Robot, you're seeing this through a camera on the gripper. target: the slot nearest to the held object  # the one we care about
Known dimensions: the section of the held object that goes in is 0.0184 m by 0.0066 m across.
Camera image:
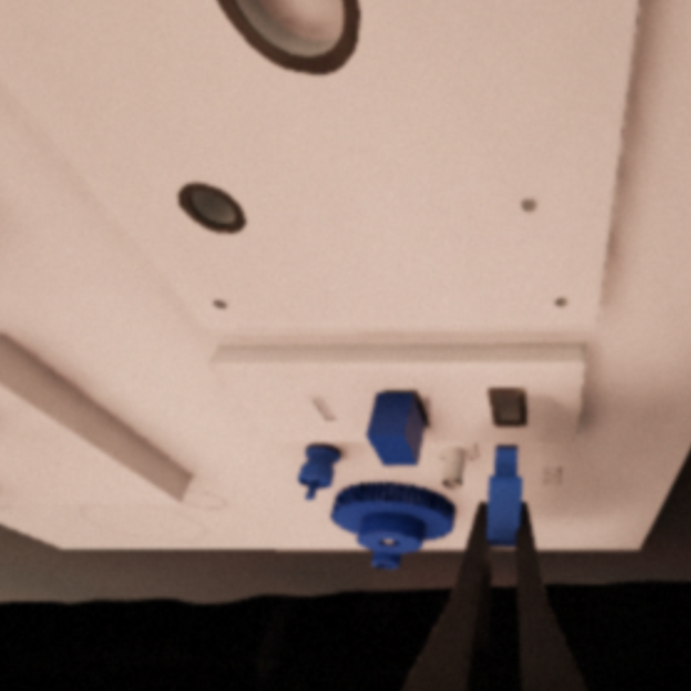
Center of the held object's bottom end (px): (505, 455)
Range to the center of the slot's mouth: 16.8 cm
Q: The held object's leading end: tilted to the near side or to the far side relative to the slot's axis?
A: Near side
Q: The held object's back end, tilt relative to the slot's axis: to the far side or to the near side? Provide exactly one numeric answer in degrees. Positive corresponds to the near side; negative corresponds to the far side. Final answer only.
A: -8
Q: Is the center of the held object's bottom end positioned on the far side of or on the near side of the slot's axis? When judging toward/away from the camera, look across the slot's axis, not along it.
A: Near side
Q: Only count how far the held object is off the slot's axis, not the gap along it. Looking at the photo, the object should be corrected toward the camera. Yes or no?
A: No
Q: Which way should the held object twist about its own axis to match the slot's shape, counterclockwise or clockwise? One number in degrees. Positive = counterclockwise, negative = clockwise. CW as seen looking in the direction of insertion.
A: 6
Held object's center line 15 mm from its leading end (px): (503, 504)
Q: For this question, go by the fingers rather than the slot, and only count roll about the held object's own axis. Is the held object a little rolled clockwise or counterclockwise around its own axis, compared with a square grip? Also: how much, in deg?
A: Clockwise, 5°
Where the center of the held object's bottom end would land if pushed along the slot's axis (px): (508, 398)
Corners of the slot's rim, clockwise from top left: (495, 392), (518, 392), (520, 423), (499, 423)
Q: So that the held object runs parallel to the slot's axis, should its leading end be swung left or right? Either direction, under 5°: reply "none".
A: none
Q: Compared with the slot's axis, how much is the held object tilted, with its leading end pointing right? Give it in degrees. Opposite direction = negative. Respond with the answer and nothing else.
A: -1
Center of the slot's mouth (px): (508, 408)
